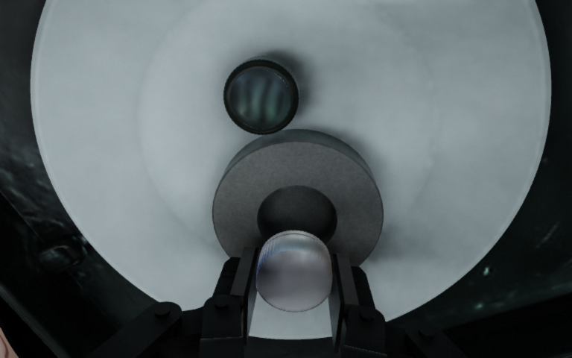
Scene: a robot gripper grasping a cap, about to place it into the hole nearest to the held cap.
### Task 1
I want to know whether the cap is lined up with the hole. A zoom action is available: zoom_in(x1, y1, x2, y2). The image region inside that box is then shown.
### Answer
zoom_in(170, 148, 380, 358)
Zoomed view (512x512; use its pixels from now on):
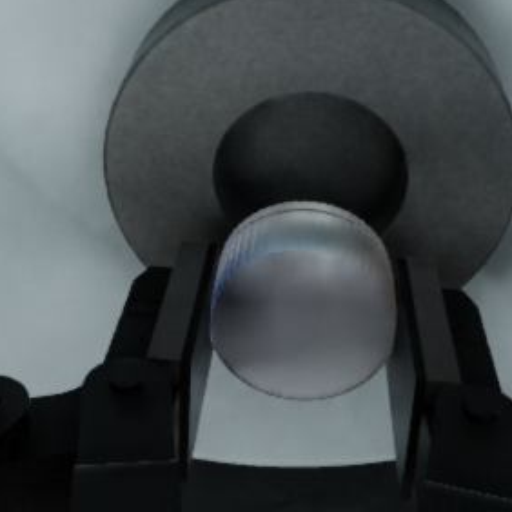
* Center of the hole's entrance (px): (310, 179)
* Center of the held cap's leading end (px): (304, 272)
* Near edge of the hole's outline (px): (313, 91)
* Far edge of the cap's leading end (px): (302, 339)
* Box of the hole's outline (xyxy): [212, 92, 407, 258]
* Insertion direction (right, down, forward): [0.04, -0.43, 0.90]
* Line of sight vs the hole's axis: 32°
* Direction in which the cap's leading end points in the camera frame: [0.05, -0.43, 0.90]
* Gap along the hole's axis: 2.9 mm
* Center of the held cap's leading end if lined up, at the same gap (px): (309, 187)
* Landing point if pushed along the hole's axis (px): (305, 263)

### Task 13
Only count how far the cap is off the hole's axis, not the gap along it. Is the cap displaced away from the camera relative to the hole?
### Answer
Yes

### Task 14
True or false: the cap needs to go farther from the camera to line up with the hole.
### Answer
False
